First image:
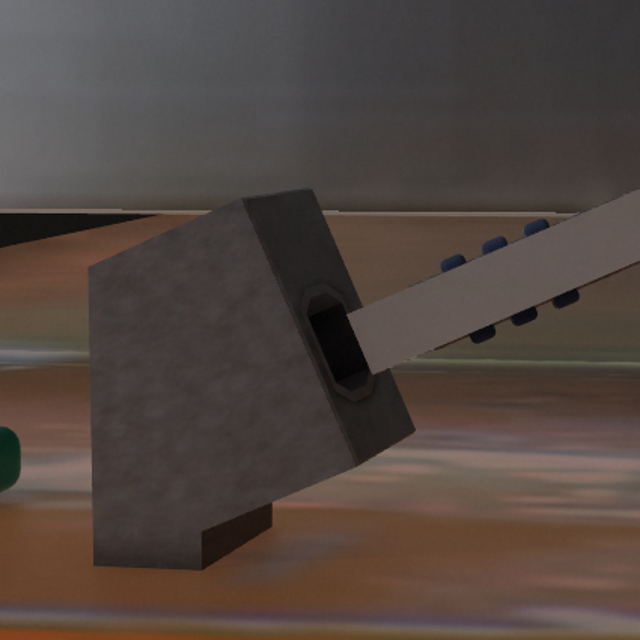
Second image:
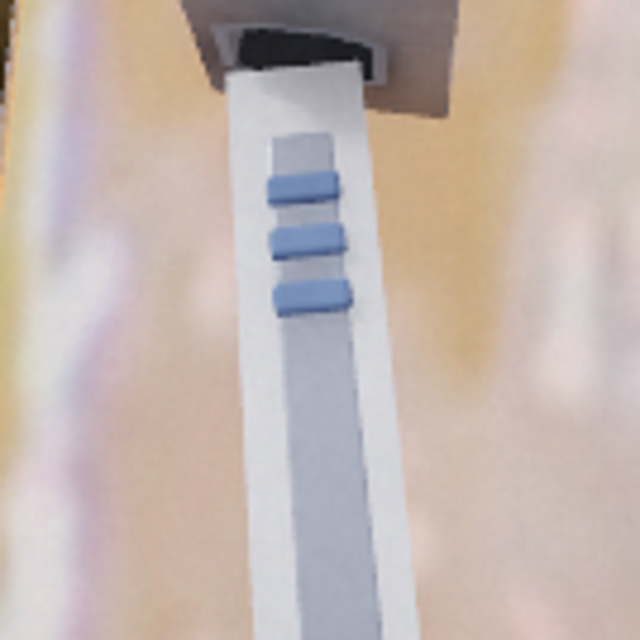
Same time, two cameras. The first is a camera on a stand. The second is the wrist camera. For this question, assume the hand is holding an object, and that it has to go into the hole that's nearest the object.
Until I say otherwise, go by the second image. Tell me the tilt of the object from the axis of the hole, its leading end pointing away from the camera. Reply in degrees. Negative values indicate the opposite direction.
2
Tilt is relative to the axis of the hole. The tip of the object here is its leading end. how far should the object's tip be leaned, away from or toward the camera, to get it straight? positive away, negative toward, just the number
-2°
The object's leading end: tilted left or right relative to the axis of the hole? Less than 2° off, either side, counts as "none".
Left
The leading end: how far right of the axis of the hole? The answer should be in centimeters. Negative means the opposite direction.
-0.02
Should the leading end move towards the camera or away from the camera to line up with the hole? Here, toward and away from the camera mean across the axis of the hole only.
Towards
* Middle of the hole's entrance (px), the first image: (338, 341)
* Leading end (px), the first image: (361, 345)
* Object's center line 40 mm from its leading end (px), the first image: (597, 243)
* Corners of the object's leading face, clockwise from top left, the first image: (346, 314), (351, 316), (375, 374), (372, 374)
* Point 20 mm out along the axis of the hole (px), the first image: (453, 292)
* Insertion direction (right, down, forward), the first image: [-0.89, 0.39, 0.24]
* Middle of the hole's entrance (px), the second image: (301, 56)
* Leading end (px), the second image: (295, 81)
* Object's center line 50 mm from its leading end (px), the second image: (327, 460)
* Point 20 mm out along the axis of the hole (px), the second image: (278, 188)
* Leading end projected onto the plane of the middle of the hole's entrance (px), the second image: (299, 61)
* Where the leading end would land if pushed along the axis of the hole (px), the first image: (342, 353)
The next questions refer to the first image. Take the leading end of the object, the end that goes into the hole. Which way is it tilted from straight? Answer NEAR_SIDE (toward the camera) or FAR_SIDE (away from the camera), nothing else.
NEAR_SIDE
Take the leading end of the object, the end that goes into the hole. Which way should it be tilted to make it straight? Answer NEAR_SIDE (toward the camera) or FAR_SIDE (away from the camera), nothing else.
FAR_SIDE
